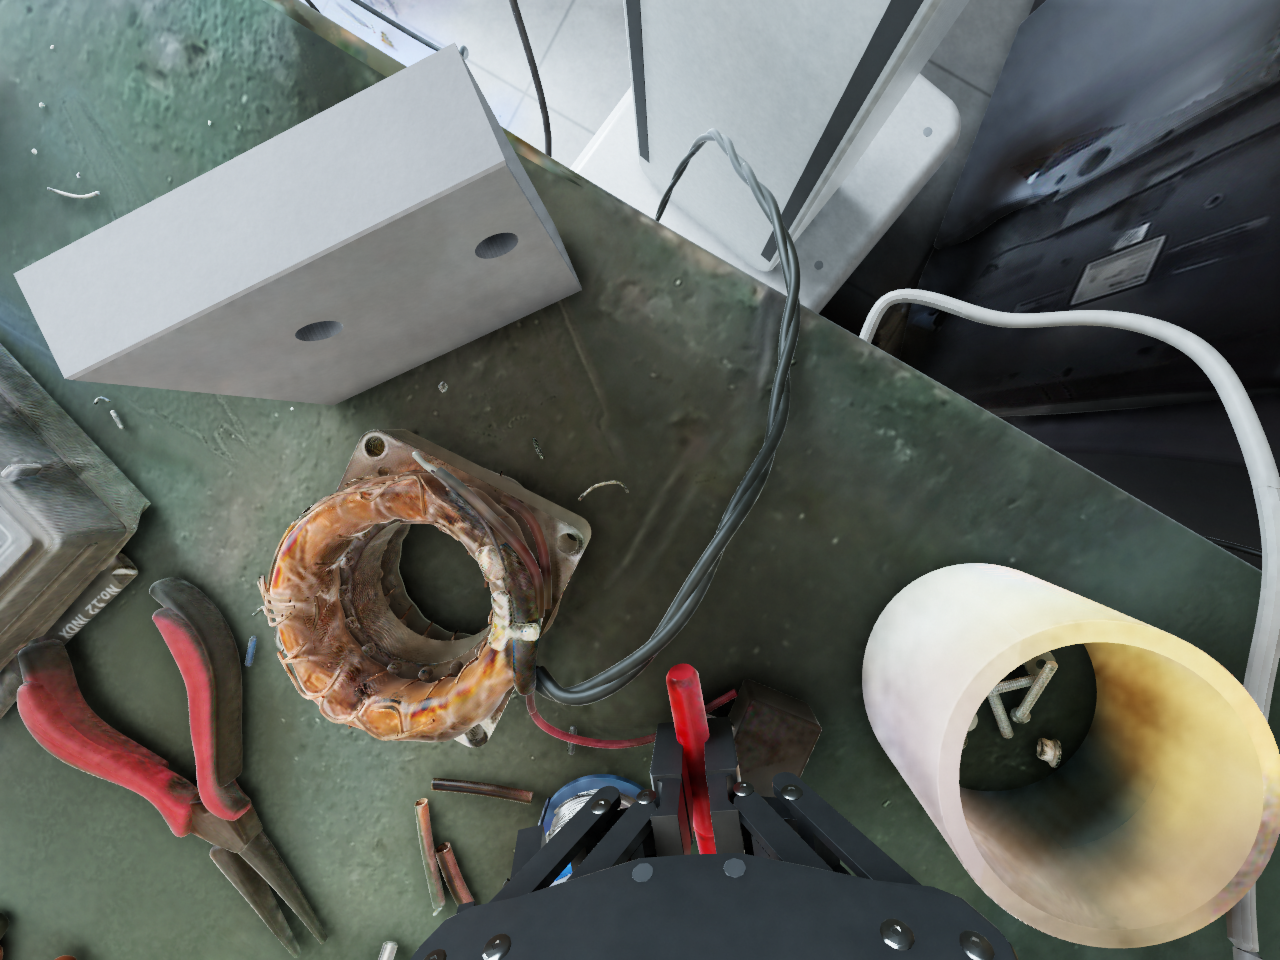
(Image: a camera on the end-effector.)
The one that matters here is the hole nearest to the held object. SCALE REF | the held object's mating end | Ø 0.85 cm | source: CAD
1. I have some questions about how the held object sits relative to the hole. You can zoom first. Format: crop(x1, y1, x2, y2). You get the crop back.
crop(210, 0, 960, 750)
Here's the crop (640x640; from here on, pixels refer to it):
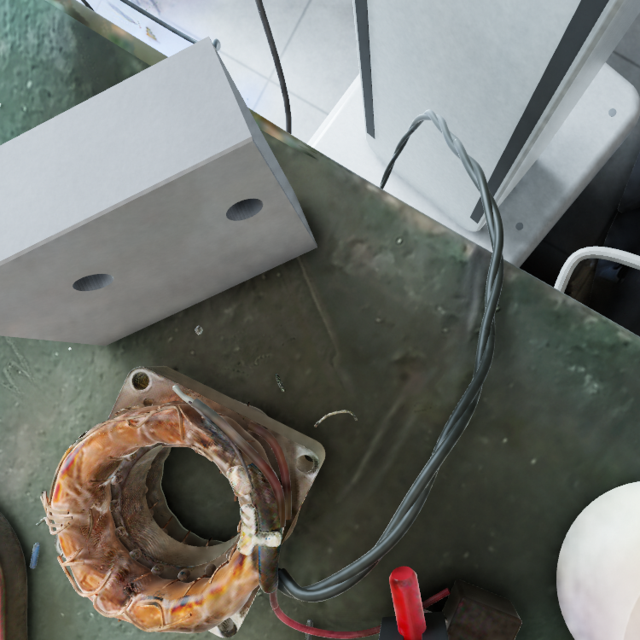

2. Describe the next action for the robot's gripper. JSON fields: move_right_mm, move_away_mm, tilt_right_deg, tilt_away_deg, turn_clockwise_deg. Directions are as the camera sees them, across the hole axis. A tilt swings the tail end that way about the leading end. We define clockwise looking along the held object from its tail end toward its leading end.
{"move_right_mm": 0.0, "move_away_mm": 0.1, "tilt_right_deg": 11, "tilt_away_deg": -12, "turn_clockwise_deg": 0}
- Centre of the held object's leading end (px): [402, 572]
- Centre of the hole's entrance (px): [244, 210]
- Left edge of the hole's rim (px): [226, 217]
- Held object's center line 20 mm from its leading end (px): [413, 630]
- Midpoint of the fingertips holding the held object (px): [417, 637]
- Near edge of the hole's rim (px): [240, 200]
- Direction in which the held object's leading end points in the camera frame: [-0.19, -0.95, -0.24]
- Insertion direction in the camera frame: [-0.39, -0.92, -0.05]
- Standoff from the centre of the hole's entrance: 112.2 mm
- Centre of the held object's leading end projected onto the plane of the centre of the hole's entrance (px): [244, 209]
